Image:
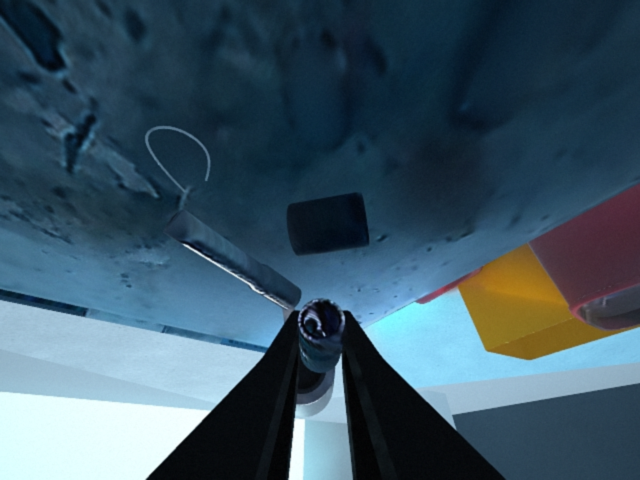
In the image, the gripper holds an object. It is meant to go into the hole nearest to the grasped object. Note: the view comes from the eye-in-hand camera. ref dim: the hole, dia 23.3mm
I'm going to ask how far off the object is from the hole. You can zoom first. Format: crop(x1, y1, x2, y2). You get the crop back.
crop(240, 280, 410, 450)
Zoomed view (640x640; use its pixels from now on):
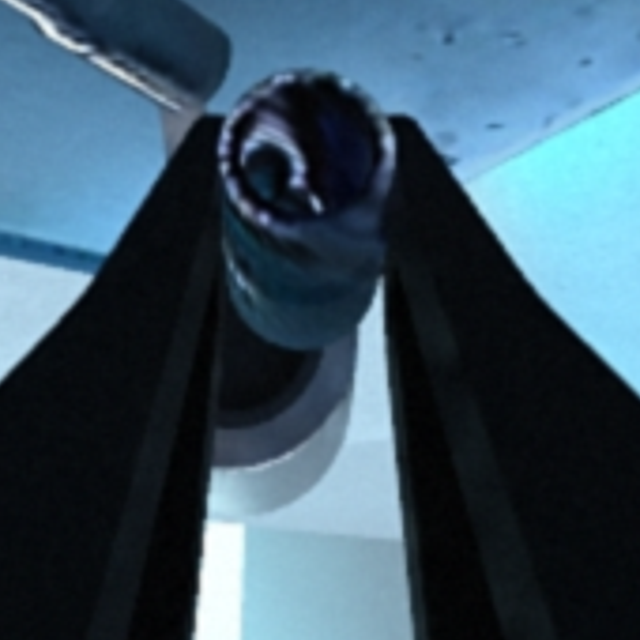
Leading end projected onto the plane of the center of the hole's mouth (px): (305, 377)
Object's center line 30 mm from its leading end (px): (306, 156)
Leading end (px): (303, 267)
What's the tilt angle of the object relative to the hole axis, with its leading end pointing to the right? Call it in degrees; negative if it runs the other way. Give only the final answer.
-1
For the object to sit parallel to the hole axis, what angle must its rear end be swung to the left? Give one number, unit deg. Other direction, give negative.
+1
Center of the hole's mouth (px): (237, 327)
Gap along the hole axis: 47.6 mm
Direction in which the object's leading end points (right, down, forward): [-0.01, 0.68, 0.74]
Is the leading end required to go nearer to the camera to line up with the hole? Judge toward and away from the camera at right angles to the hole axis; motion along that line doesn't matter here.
No
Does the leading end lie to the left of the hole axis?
No
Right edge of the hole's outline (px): (309, 316)
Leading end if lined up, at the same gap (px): (214, 208)
